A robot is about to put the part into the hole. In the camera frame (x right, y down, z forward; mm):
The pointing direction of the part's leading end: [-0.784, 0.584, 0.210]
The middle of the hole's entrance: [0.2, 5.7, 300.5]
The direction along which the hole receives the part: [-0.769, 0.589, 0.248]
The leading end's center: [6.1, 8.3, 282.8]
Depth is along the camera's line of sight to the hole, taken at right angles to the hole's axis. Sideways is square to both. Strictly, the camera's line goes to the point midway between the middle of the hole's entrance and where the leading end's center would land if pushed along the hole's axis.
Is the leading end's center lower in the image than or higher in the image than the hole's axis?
Lower

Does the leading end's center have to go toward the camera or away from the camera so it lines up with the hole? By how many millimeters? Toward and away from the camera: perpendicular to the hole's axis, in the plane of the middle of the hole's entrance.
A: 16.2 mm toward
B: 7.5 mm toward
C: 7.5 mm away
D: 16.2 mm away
D

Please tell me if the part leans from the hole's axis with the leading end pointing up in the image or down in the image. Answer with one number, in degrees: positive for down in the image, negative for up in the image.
-1

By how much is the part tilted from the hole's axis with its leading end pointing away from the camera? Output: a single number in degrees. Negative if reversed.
-2
